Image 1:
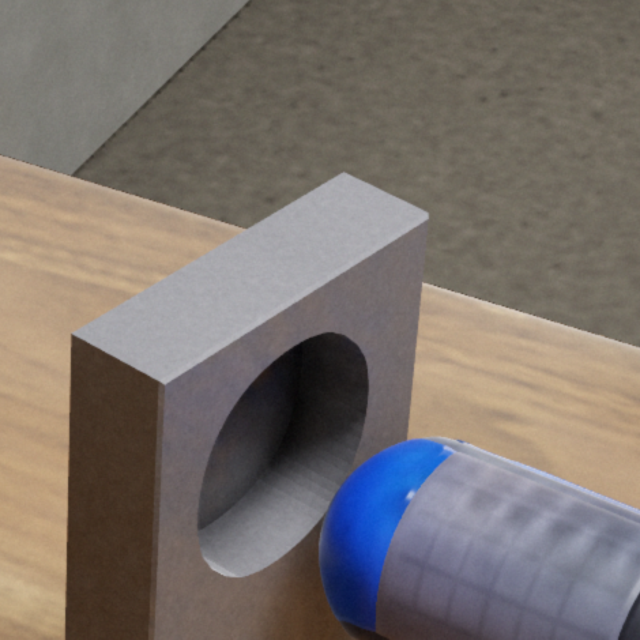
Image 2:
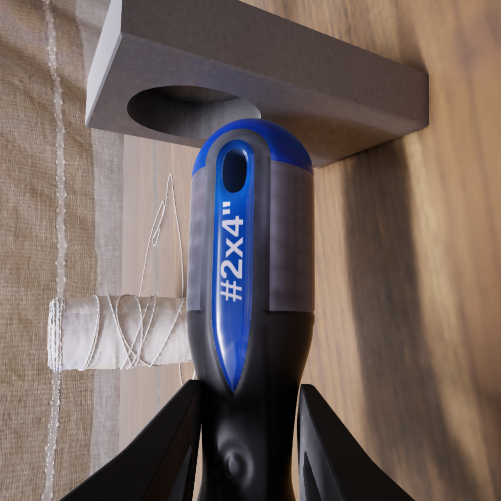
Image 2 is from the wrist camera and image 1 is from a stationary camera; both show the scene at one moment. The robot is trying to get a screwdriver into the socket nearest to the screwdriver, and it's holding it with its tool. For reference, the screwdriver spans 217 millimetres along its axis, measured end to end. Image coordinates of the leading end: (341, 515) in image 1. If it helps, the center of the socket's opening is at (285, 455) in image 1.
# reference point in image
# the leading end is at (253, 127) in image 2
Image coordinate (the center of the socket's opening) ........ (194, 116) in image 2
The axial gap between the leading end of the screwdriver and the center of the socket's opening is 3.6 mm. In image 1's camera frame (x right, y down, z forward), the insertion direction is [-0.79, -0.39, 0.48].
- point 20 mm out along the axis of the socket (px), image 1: (396, 516)
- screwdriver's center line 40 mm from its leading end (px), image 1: (580, 615)
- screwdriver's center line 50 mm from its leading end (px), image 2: (249, 303)
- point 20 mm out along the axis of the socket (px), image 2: (191, 183)
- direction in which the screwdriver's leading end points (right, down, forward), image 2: [0.02, -0.98, 0.17]
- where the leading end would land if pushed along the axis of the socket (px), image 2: (253, 115)
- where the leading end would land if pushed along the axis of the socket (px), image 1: (322, 504)
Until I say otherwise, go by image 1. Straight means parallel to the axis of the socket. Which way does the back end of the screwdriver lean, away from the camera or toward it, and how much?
Away from the camera, 2 degrees.
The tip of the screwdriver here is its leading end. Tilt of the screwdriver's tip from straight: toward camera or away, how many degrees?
Toward, 2°
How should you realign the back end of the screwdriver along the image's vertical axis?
Tilt it down
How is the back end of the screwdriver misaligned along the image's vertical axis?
Tilted up
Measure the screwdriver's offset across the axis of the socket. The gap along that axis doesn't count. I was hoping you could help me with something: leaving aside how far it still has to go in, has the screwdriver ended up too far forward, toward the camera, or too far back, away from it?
back
